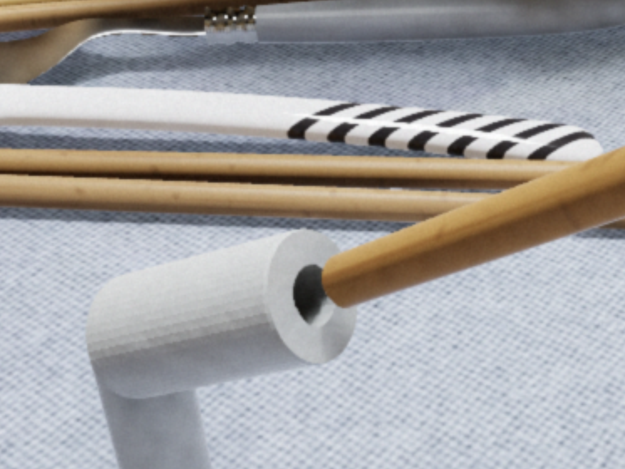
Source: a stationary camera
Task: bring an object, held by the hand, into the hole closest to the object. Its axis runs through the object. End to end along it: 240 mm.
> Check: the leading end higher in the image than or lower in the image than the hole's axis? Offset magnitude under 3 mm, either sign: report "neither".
neither
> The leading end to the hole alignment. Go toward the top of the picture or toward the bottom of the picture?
down
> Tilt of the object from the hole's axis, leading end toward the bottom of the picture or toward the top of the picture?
down
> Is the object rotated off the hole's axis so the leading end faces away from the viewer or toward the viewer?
away
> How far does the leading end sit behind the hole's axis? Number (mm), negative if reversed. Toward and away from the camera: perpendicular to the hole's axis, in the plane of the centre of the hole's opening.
0.6
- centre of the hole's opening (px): (314, 295)
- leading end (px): (339, 282)
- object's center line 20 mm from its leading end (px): (464, 238)
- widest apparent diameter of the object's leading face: 55 px
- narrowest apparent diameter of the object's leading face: 39 px
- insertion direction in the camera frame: [-0.85, 0.26, 0.46]
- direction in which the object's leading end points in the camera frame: [-0.77, 0.34, 0.54]
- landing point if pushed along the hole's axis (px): (316, 287)
